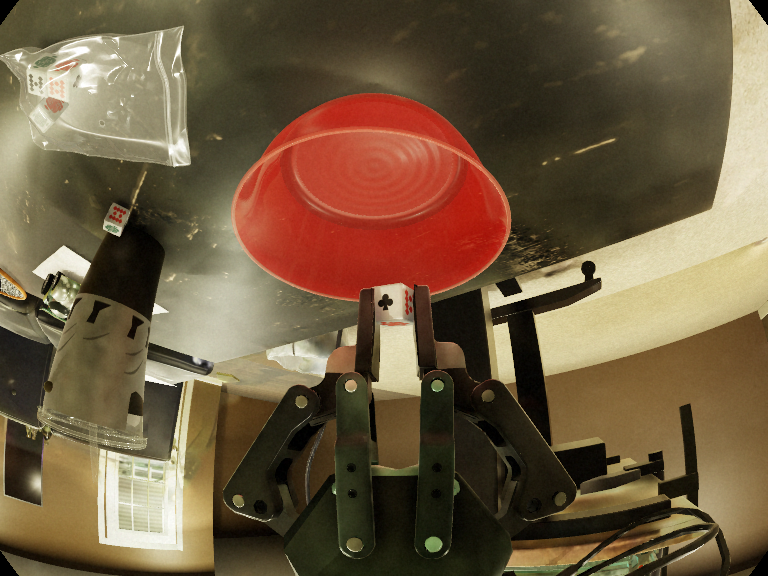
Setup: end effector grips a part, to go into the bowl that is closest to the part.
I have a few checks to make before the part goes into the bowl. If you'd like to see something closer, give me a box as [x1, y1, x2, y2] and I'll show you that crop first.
[170, 0, 630, 460]
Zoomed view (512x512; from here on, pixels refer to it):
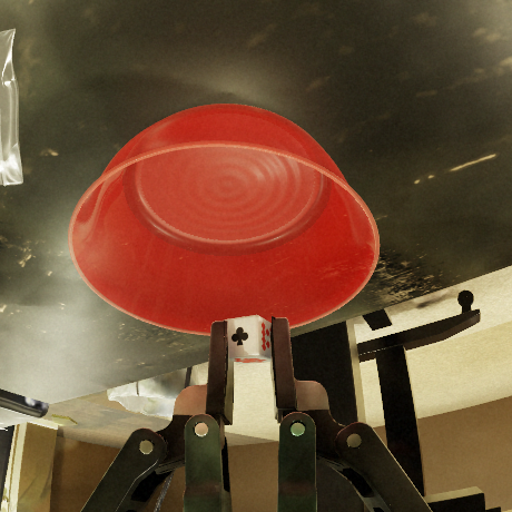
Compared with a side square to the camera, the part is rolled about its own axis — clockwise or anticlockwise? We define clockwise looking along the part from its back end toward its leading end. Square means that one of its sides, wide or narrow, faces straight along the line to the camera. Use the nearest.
anticlockwise
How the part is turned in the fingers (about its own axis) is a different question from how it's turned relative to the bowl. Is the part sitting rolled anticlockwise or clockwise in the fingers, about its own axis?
anticlockwise
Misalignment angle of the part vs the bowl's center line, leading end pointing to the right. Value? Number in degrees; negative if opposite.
-0.5
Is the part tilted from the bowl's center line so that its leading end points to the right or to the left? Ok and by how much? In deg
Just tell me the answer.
left, 0.5°
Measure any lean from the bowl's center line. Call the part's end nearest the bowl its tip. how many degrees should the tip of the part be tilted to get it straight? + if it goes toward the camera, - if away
-10.3°
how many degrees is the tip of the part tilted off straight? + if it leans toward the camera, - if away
+10.3°
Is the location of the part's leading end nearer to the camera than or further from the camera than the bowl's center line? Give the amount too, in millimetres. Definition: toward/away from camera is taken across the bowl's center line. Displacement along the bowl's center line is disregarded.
further, 15.3 mm
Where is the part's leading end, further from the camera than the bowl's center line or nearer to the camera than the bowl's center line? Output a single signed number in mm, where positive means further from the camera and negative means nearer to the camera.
15.3
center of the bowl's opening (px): (222, 272)
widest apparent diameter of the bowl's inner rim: 304 px
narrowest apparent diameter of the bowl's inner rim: 186 px
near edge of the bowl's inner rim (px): (217, 146)
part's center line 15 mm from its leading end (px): (249, 358)
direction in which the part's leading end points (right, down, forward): [0.00, -0.96, 0.28]
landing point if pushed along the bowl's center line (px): (248, 293)
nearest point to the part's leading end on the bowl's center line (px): (221, 302)
